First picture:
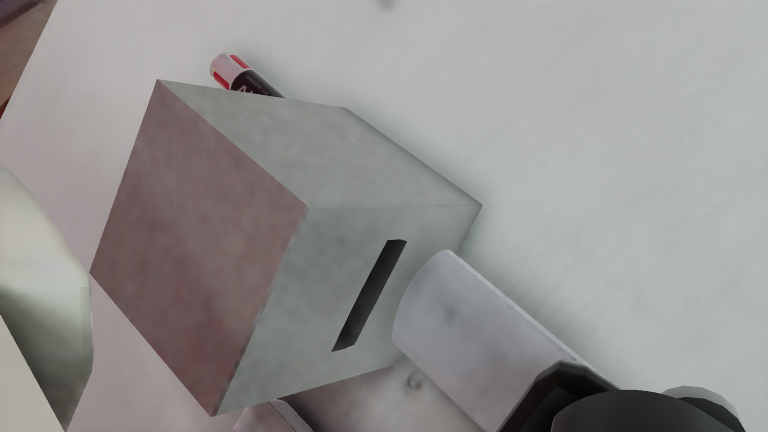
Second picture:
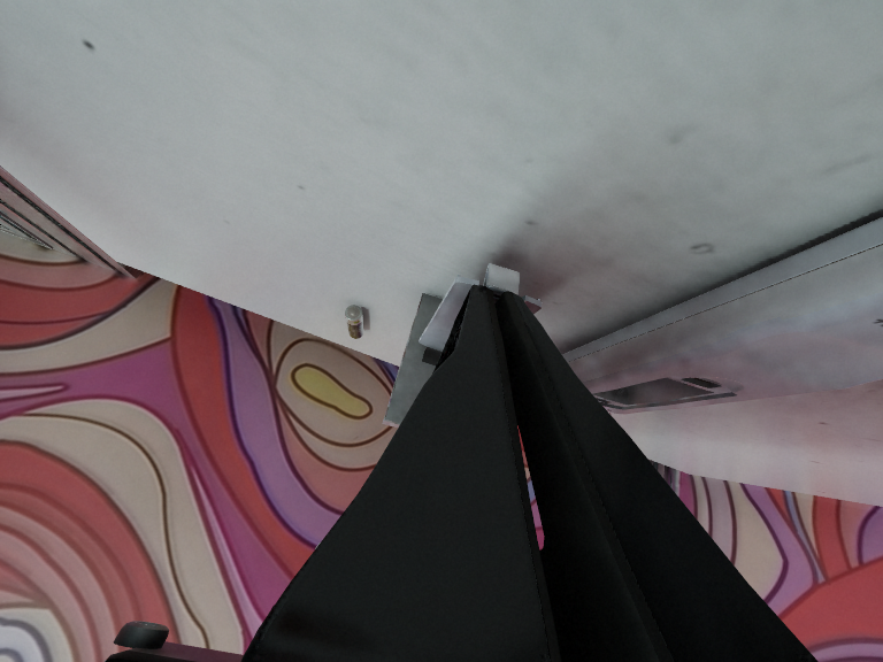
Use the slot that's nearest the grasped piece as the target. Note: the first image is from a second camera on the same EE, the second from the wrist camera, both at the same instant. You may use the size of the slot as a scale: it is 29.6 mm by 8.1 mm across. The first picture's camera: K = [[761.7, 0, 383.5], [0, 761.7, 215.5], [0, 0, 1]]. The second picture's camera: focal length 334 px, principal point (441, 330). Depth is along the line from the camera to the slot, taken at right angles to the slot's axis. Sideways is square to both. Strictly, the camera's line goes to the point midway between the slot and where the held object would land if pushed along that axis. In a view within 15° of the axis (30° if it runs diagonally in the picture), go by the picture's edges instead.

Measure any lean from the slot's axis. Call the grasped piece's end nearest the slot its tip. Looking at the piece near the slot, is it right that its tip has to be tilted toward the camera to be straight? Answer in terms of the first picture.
No
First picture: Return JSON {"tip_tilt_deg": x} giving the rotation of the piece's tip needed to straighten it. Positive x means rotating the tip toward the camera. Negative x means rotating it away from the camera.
{"tip_tilt_deg": -3.2}
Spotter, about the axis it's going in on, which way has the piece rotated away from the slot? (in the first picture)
Counterclockwise
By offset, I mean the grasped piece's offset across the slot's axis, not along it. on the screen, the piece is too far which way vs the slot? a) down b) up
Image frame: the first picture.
b
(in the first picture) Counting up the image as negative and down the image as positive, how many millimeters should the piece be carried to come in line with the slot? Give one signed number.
+7.1 mm
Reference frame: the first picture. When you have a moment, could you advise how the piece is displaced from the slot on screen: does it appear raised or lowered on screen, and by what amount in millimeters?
Raised, 7.1 mm
